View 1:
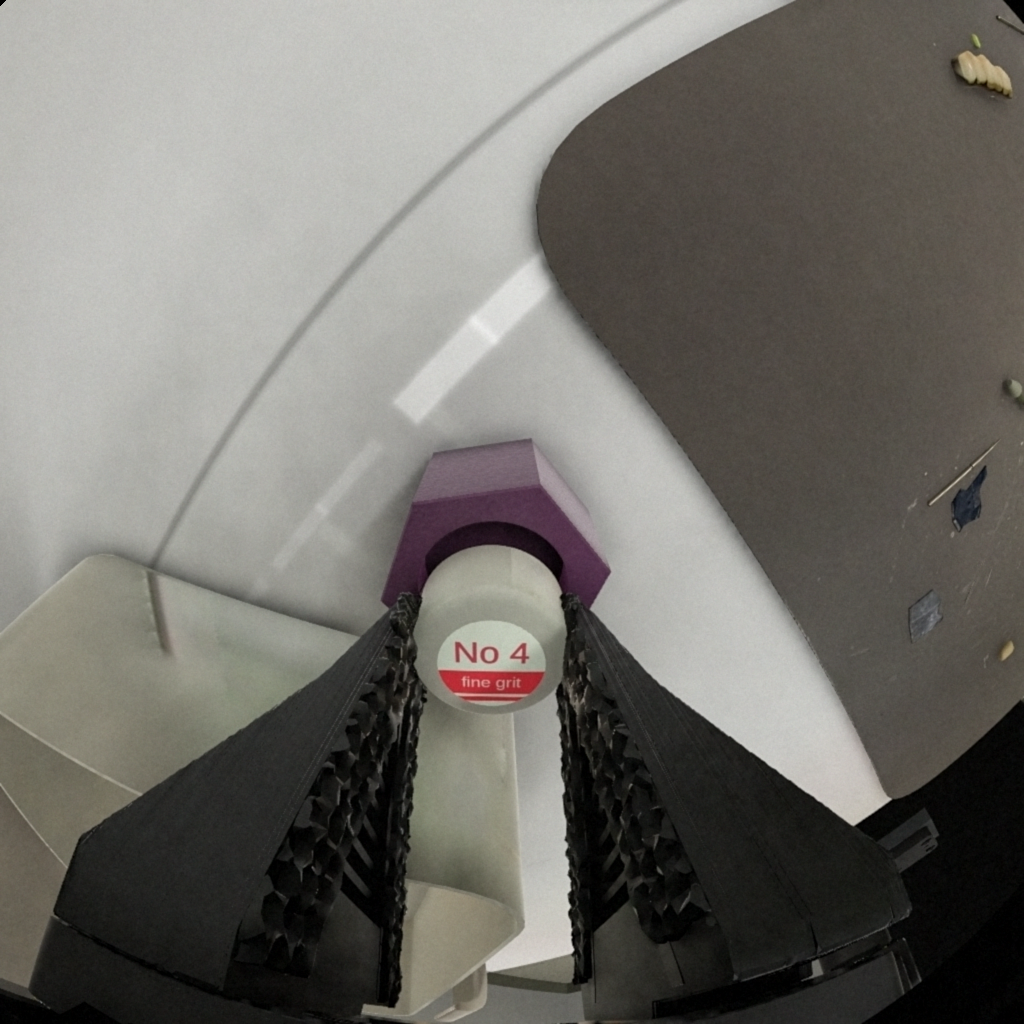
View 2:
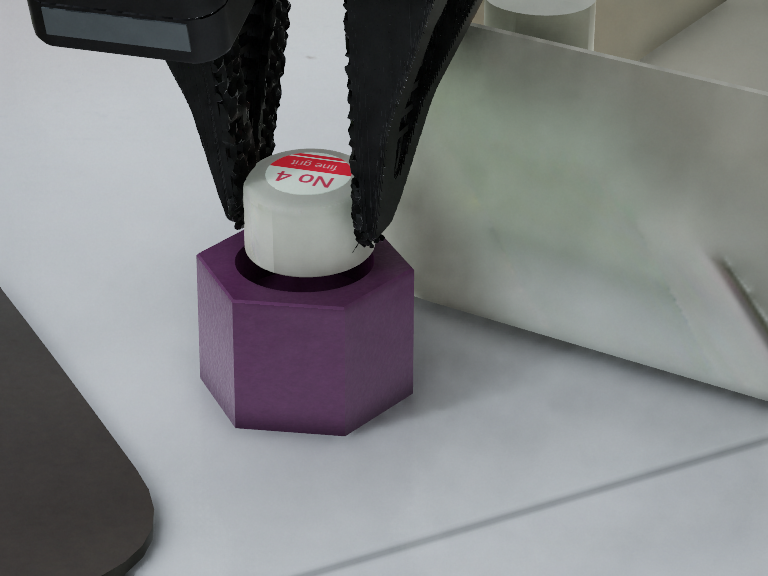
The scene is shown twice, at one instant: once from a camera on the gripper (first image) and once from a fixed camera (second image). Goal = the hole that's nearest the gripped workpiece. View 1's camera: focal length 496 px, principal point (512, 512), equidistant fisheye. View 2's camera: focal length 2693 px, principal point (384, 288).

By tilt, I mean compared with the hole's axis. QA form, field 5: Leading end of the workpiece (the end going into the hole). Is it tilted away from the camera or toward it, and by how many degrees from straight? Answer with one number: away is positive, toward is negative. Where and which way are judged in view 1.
4.5°

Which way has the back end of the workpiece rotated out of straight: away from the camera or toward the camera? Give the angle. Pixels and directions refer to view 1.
Toward the camera, 4.5°

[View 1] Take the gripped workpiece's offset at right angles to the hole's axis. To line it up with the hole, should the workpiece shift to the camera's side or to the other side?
the camera's side

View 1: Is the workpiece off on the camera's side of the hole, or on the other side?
the other side
